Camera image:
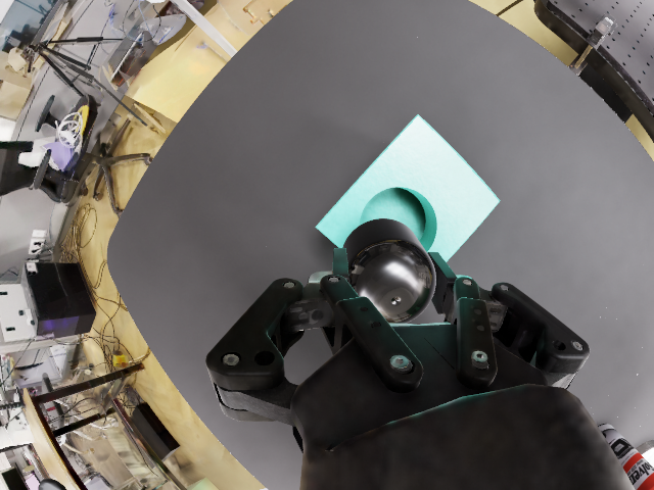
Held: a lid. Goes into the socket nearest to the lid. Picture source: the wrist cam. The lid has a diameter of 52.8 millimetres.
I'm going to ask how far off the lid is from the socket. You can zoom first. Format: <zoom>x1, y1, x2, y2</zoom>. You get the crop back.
<zoom>270, 150, 480, 360</zoom>
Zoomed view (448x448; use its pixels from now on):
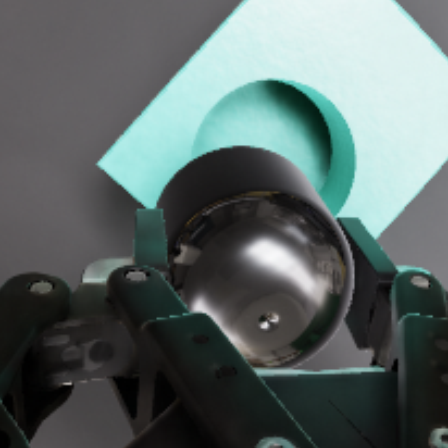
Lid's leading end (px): [237, 227]
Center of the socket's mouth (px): [275, 164]
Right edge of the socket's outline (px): [356, 166]
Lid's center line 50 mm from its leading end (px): [266, 315]
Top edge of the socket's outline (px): [277, 78]
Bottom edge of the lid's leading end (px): [231, 300]
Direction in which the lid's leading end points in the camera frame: [0.03, -0.38, 0.93]
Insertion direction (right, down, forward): [0.08, -0.21, 0.98]
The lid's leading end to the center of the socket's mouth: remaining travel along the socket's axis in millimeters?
Unclear from nearly end-on: probably 0 to 20 mm. A look from the side would settle it.
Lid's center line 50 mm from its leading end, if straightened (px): [259, 281]
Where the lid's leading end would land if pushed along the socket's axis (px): [235, 222]
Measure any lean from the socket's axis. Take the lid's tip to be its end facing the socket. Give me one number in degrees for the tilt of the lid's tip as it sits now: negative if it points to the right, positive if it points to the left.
+3°
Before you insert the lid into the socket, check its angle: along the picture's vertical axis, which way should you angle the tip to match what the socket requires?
Down
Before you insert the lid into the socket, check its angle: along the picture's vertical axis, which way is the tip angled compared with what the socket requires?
Up
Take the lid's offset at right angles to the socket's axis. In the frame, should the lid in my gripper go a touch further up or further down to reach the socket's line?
up
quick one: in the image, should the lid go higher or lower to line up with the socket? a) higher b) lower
a
